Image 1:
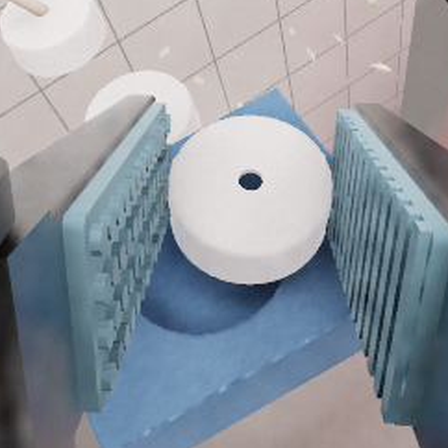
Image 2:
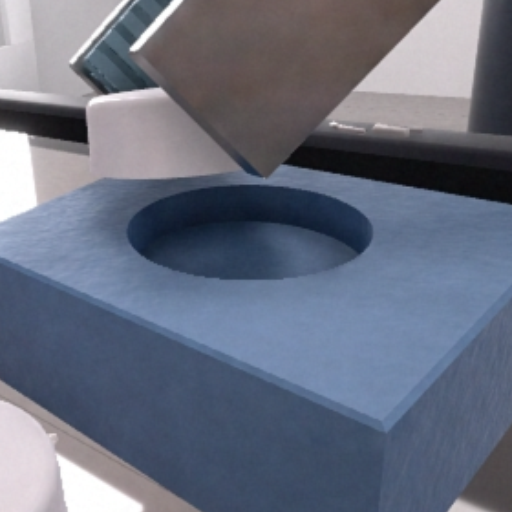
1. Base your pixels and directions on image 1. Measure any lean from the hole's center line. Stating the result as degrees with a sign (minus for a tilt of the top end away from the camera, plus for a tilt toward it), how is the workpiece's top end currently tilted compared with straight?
+5°

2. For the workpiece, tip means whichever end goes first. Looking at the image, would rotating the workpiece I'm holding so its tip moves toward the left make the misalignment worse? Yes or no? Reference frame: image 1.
Yes

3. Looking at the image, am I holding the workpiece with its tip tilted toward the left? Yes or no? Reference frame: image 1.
Yes

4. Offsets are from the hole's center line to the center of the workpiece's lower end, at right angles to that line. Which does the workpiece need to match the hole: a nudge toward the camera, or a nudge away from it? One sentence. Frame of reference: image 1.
It needs a nudge toward the camera.

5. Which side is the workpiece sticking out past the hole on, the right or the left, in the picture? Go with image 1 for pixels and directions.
right

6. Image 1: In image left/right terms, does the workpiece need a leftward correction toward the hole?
Yes
